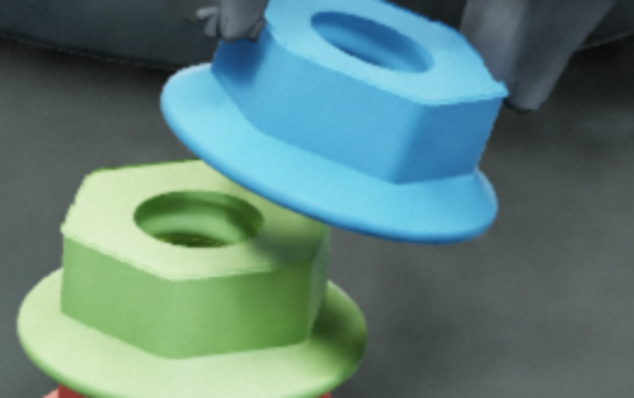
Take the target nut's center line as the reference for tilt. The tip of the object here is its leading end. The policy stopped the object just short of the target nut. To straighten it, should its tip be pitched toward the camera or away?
Its tip should be pitched away from the camera.
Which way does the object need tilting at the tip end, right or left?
Right
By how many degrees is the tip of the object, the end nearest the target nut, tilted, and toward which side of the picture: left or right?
17° to the left
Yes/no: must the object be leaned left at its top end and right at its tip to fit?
yes
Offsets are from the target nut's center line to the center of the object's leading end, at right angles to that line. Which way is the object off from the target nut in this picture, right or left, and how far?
Right, 12.0 mm
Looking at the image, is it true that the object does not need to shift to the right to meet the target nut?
Yes
